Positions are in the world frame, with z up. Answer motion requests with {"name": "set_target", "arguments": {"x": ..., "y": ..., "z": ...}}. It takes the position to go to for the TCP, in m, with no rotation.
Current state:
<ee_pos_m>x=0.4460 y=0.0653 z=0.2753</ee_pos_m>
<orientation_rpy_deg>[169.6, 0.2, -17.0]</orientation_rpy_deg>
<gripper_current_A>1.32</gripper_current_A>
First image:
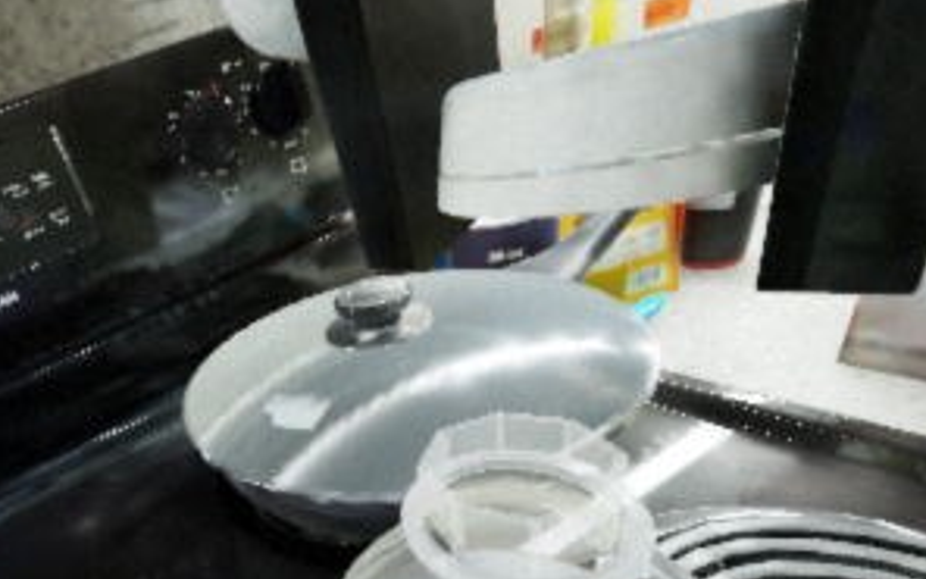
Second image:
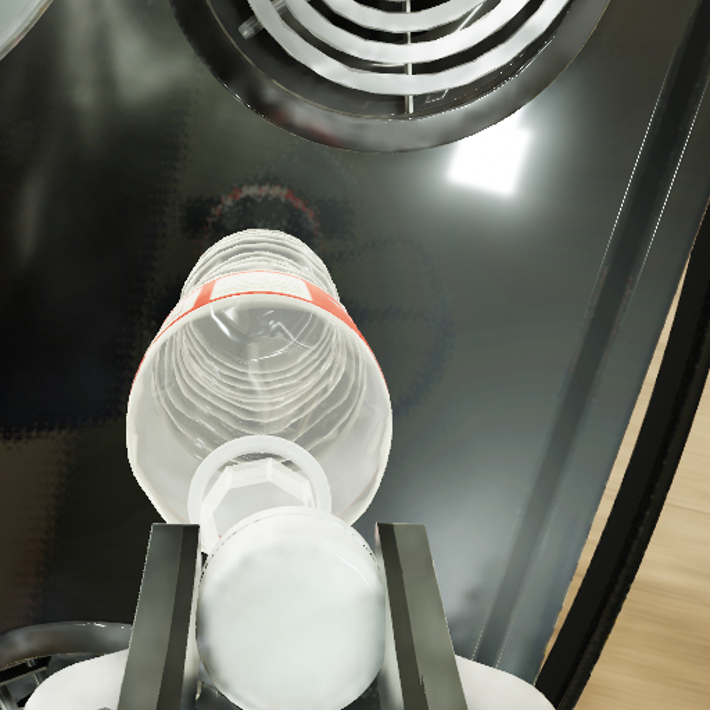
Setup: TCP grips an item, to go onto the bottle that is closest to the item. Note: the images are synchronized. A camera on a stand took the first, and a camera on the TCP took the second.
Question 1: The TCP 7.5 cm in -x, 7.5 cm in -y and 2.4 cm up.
{"name": "set_target", "arguments": {"x": 0.3710, "y": -0.0097, "z": 0.2993}}
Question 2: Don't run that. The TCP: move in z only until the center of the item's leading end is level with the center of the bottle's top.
{"name": "set_target", "arguments": {"x": 0.4460, "y": 0.0653, "z": 0.2438}}
